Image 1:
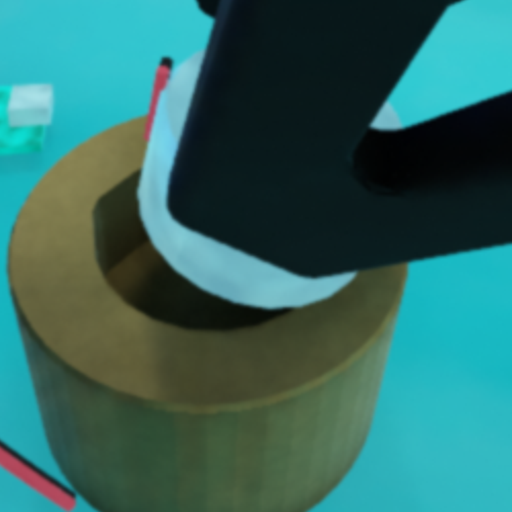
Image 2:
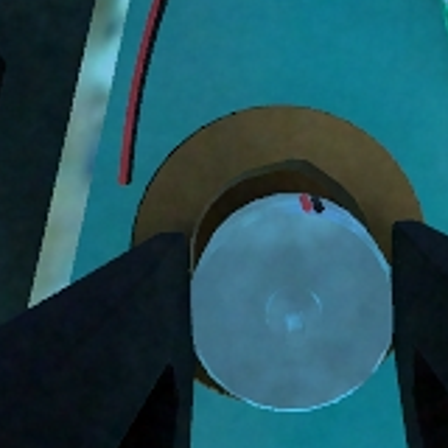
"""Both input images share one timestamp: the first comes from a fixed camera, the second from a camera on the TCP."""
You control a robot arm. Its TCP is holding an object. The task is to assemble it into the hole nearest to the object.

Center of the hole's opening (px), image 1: [214, 228]
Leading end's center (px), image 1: [258, 203]
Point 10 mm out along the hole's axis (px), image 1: [214, 155]
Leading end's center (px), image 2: [291, 285]
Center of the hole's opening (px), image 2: [284, 251]
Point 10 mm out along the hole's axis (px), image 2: [291, 250]
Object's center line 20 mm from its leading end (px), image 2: [295, 335]
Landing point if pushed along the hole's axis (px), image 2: [289, 284]
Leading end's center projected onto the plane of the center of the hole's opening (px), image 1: [257, 226]
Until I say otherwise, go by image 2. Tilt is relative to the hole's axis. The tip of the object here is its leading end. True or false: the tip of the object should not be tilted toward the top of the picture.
True
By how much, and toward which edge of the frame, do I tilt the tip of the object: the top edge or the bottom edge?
12.2° toward the bottom edge
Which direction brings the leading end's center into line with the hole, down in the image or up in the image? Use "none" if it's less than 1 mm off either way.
Up
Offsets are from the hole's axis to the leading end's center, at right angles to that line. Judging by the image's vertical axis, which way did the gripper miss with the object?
Down
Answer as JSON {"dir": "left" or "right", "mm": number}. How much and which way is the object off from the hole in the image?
{"dir": "right", "mm": 0.7}
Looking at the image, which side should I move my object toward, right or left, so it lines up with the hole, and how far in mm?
Left, 0.7 mm
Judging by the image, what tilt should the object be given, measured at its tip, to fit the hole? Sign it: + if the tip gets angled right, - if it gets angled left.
-3.9°
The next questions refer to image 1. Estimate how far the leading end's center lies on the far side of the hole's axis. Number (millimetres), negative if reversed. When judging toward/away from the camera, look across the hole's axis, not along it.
0.4
